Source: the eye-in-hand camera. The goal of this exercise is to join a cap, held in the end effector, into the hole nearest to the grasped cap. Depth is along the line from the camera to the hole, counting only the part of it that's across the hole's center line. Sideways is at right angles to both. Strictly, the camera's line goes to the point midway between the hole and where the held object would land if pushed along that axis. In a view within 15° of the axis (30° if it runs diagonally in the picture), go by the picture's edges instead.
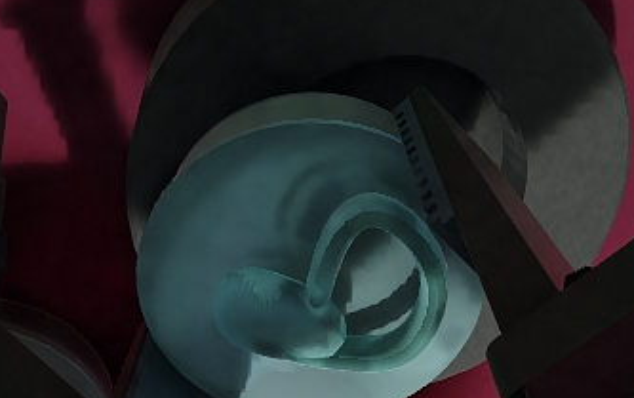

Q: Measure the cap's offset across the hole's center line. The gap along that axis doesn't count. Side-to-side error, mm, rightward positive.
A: -20 mm
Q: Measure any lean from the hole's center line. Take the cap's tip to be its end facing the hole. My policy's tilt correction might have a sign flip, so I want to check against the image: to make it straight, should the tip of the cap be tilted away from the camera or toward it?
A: The tip should be tilted toward the camera.
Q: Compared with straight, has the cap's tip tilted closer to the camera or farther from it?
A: Farther from the camera.
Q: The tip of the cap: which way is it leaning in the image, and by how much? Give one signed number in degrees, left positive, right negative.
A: -7°
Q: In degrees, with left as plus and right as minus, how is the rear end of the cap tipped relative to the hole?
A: +7°
